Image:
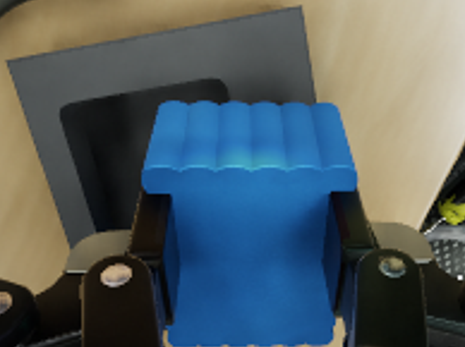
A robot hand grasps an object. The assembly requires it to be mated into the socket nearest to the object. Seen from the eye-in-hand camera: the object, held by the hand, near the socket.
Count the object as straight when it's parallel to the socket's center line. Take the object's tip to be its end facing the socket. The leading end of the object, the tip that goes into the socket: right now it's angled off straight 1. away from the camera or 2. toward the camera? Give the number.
2

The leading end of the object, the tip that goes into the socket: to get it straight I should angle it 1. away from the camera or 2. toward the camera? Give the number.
1

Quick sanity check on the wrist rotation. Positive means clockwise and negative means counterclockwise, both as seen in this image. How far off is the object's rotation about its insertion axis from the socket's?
11°

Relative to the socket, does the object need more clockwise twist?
No.

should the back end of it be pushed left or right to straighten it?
left

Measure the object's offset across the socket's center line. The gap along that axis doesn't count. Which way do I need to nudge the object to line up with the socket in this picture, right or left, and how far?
Left, 23 mm

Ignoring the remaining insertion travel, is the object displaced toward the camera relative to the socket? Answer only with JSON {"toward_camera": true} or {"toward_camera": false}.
{"toward_camera": true}
